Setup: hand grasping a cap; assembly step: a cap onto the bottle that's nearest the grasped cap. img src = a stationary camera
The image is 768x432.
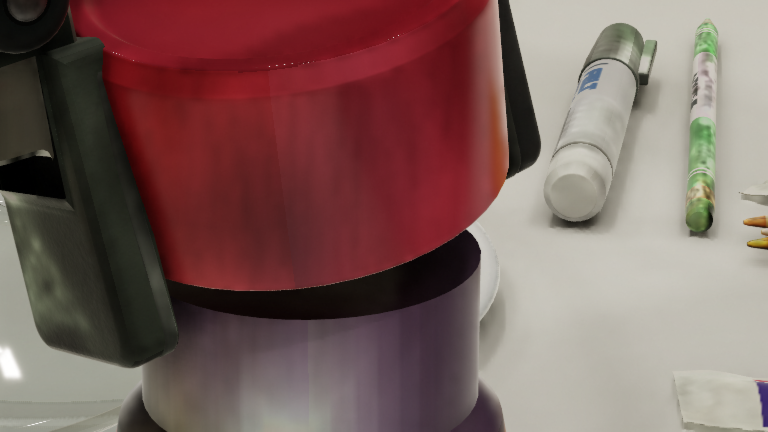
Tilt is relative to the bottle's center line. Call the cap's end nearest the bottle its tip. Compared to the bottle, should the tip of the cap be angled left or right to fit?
Left.
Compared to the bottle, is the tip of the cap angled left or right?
Right.
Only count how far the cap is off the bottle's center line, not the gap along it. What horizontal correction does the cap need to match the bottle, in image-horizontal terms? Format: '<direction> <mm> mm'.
right 0.9 mm
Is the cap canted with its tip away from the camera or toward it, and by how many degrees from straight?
Tip away from the camera, 10°
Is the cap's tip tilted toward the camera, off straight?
No.
